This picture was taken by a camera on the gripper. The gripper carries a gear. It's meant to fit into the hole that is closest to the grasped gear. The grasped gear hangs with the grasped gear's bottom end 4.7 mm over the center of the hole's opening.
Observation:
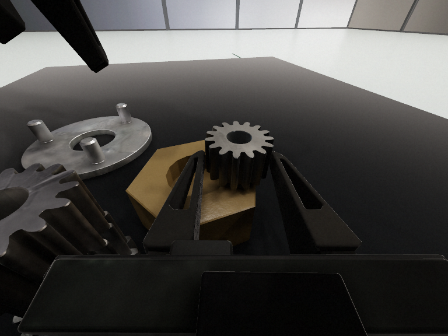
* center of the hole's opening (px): [197, 172]
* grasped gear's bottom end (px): [236, 168]
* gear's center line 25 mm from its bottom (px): [239, 137]
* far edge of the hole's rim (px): [199, 154]
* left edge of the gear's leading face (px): [206, 168]
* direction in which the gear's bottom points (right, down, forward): [-0.02, 0.75, 0.66]
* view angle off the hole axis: 49°
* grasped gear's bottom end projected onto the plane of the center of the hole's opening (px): [236, 173]
